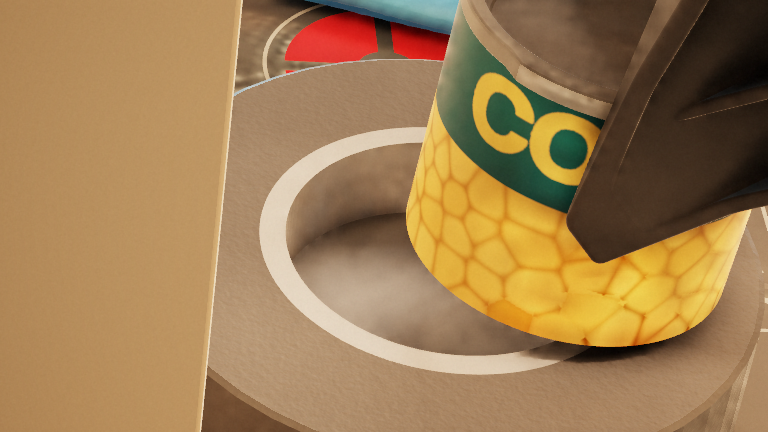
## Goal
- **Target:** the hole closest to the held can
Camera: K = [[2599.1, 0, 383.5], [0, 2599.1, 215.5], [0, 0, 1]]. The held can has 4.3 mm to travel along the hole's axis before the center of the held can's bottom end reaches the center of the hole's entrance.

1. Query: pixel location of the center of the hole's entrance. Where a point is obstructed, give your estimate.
(450, 243)
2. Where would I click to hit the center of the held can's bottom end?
(565, 242)
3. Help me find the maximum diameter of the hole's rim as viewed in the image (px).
331
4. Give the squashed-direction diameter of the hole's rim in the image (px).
208
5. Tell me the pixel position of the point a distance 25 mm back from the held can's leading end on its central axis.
(594, 140)
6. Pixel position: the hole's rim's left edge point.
(288, 213)
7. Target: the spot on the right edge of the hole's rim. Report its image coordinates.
(613, 274)
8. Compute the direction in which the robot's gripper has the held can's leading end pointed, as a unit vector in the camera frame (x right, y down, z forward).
[-0.18, 0.79, 0.58]
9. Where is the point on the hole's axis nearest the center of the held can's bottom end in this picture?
(453, 227)
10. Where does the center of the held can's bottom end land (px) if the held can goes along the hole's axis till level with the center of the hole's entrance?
(562, 259)
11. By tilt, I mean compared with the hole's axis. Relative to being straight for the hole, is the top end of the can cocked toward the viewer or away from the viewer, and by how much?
Away from the viewer, 3°
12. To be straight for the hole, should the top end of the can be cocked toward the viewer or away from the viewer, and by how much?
Toward the viewer, 3°
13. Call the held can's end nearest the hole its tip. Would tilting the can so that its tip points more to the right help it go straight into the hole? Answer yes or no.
yes
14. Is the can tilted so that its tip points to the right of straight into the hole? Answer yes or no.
no
